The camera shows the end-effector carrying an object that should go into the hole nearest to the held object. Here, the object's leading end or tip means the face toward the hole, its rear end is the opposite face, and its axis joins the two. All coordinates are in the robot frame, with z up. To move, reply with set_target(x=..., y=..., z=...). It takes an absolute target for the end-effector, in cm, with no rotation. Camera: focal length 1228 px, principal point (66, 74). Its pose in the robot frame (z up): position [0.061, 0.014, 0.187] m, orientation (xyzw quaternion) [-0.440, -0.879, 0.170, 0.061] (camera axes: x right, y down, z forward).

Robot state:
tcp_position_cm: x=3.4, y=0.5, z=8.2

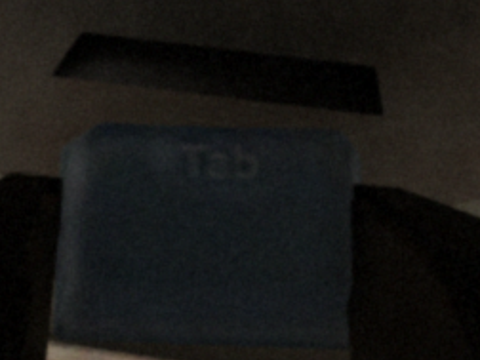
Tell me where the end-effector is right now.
x=3.4, y=0.5, z=8.2
